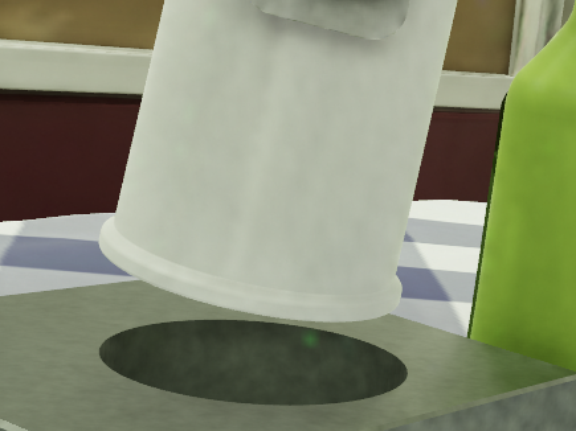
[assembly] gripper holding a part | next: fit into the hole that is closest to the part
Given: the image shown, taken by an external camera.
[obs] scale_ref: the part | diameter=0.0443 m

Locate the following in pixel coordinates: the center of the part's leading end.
[252, 271]
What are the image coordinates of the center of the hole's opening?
[257, 359]
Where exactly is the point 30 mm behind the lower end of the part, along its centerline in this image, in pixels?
[296, 78]
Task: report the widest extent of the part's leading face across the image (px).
305 px
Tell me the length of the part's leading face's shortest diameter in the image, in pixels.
79 px
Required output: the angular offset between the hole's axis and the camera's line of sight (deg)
74.0°
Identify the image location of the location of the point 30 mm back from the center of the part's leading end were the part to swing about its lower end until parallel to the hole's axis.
[272, 72]
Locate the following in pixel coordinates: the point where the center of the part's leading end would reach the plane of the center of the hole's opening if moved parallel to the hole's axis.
[244, 356]
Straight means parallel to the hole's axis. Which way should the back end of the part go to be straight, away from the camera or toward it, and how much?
Away from the camera, 2.6 degrees.
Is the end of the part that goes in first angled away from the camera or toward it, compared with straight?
away
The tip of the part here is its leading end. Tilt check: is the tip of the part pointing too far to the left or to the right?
left
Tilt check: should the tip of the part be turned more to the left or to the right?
right
